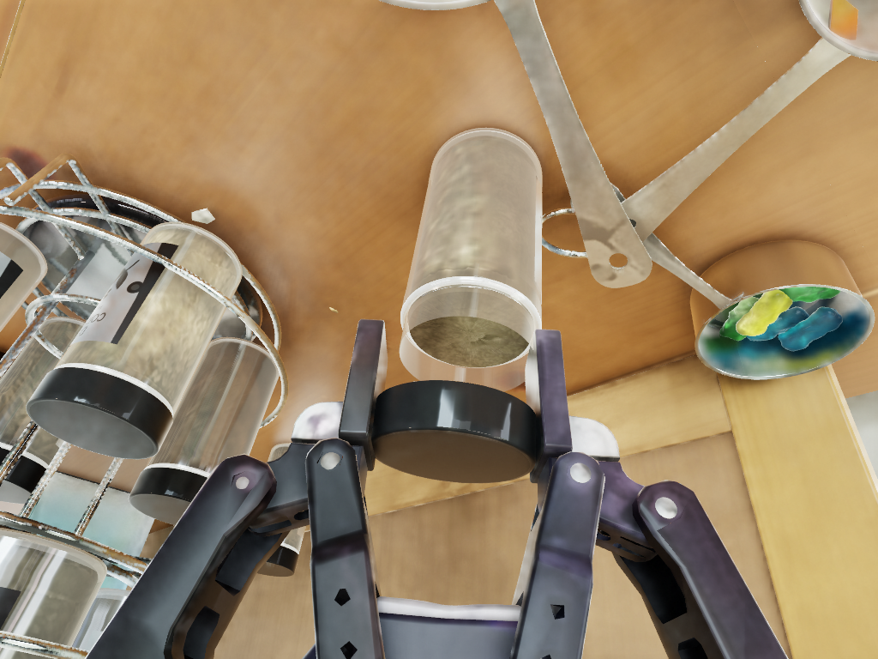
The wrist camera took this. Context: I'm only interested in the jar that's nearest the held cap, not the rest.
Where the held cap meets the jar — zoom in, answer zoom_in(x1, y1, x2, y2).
zoom_in(320, 270, 600, 550)
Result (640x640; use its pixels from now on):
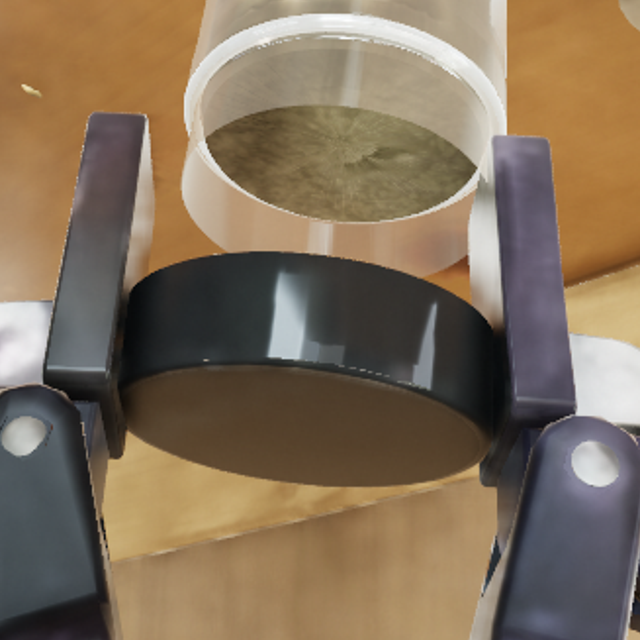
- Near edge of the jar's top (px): [352, 49]
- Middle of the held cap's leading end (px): [308, 332]
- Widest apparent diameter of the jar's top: 281 px
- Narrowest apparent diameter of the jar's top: 172 px
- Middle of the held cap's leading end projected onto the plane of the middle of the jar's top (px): [329, 151]

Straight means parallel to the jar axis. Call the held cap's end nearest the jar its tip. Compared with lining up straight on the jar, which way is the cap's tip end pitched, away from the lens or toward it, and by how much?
Toward the lens, 7°

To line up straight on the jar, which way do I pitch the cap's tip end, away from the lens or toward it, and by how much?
Away from the lens, 7°
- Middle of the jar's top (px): [341, 143]
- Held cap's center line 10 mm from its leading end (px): [300, 412]

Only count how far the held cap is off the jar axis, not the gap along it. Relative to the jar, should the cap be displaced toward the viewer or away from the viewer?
Toward the viewer

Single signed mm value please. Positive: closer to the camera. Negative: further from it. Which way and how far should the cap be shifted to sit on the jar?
2
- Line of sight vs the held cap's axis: 68°
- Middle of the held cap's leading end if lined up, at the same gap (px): [321, 325]
